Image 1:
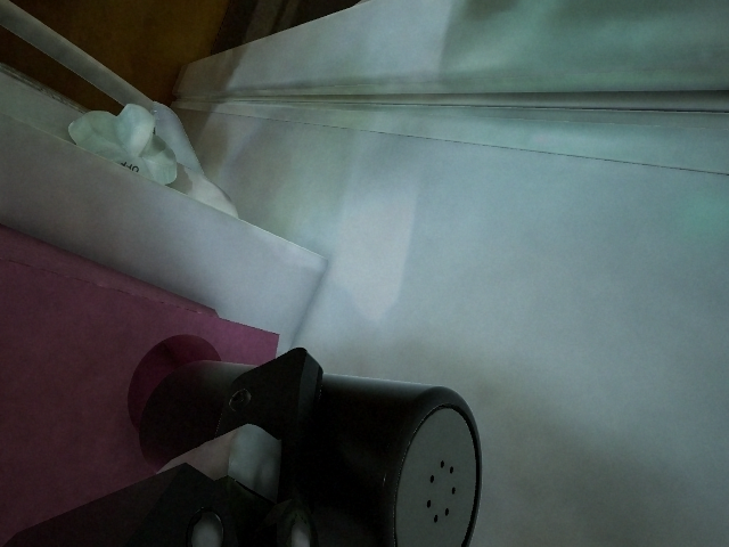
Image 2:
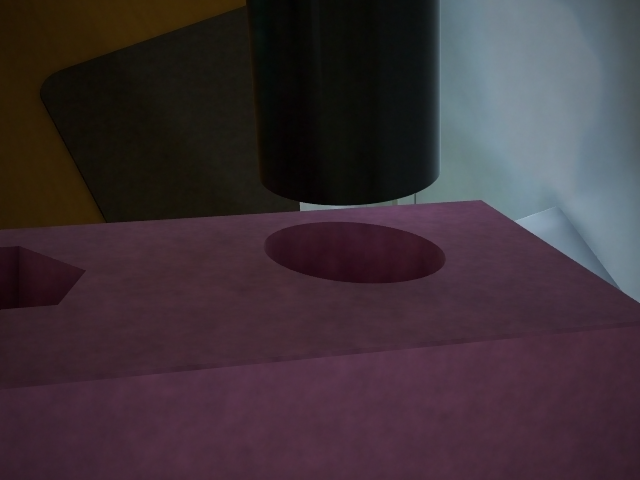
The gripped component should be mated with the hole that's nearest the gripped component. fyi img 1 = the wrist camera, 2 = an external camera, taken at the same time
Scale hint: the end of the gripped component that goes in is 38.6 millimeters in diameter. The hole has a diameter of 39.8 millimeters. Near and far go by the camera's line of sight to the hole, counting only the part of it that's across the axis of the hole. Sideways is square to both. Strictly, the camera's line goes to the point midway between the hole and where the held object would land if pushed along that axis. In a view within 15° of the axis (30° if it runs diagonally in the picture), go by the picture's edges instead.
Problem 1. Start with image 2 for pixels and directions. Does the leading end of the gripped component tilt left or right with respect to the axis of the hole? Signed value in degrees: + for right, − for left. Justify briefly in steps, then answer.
Leading end at (349, 172)
30 mm back along its center line: (344, 32)
If it were straight, that would be at (360, 30)
The difference has a component of 15.8 px left
At about 4.96 px/mm, that's 15.8 / 4.96 = 3.2 mm
Its back end leans asin(3.2 / 30) = 6° that way, so its leading end points right
Final answer: 6
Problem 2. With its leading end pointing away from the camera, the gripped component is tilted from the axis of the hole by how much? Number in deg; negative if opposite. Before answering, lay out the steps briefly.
Leading end at (349, 172)
30 mm back along its center line: (344, 32)
If it were straight, that would be at (360, 30)
The difference has a component of 2.1 px toward the camera
At about 0.99 px/mm, that's 2.1 / 0.99 = 2.1 mm
Its back end leans asin(2.1 / 30) = 4° that way, so its leading end points away from the camera
Final answer: 4
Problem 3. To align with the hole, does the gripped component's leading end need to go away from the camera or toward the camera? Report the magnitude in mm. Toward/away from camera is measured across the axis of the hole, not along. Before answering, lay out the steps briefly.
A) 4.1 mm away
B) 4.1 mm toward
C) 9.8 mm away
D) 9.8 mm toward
Image 2: leading end at (349, 172), hole at (354, 250)
Image 1: leading end at (198, 418), hole at (181, 388)
Let g be the gap along the axis, d the offset away from image 2's camera, and s the offset to the right in image 2
s ≈ -2.3 mm
In image 2 it looks 16.1 mm out along the axis: 0.94 g + 0.33 d = 16.1
In image 1 it looks 8.3 mm across the axis (down is positive): -0.93 d + 0.37 s = 8.3
Solving: g = 20.6 mm, d = -9.8 mm
Final answer: C
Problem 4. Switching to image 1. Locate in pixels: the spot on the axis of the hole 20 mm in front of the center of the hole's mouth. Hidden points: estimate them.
(217, 394)
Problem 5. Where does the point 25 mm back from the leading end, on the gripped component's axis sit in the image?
(243, 432)
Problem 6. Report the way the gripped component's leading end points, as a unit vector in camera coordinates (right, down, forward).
[-0.77, 0.05, 0.63]
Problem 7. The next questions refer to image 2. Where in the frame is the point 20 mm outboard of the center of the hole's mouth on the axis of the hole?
(361, 163)
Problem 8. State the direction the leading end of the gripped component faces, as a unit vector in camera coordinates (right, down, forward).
[0.04, 0.92, 0.39]
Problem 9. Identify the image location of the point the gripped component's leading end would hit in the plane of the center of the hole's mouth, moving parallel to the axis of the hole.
(342, 265)
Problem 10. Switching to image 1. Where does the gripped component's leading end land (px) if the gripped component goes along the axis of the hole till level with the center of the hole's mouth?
(160, 410)
